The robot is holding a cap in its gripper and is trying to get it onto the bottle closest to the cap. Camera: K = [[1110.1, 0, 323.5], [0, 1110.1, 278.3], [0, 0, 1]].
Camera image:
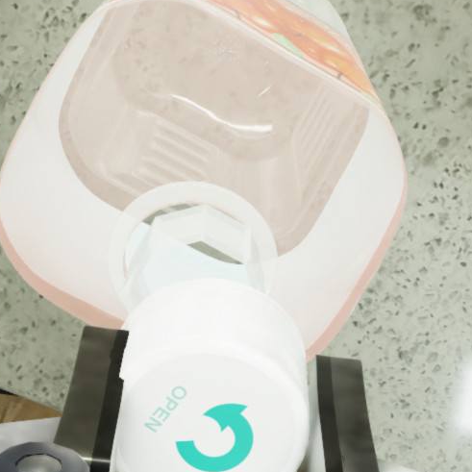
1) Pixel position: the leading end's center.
[210, 363]
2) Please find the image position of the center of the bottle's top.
[194, 301]
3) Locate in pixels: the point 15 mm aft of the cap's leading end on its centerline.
[207, 406]
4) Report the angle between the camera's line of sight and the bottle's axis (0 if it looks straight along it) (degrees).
21°
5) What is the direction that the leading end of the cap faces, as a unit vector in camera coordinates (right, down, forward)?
[-0.06, -0.36, 0.93]
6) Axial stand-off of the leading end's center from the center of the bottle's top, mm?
17.3 mm
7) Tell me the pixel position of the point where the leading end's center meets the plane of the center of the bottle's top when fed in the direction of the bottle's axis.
[213, 323]
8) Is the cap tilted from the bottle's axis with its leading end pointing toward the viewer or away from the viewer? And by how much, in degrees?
toward, 1°
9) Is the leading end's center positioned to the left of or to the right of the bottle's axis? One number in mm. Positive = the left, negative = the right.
-3.7
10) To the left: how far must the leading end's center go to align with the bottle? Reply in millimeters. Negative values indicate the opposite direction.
3.7
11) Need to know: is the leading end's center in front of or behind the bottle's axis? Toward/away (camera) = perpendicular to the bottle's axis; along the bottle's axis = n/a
behind
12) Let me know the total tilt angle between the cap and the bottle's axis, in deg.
1°
